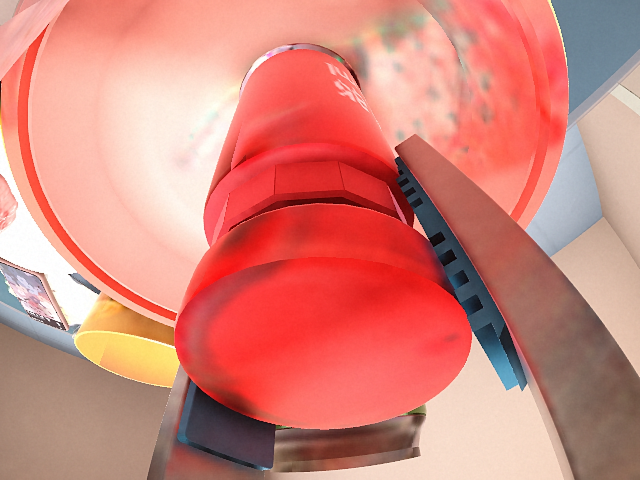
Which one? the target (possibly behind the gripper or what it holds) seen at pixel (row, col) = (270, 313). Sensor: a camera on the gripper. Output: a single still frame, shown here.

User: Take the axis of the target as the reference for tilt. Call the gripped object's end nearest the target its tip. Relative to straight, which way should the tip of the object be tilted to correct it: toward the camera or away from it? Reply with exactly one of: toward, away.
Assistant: toward

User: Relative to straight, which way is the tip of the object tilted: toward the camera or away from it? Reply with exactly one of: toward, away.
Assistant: away

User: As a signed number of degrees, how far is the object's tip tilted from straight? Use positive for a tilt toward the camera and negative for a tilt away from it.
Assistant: -14°

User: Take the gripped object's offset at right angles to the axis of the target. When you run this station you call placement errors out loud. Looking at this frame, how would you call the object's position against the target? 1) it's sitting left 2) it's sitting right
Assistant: 2

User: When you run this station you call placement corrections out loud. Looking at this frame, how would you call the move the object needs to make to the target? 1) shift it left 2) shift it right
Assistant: 1

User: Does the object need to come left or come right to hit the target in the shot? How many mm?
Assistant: Left, 0.9 mm

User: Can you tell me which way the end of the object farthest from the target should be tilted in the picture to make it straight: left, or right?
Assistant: Right

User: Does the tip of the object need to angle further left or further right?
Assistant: Further left
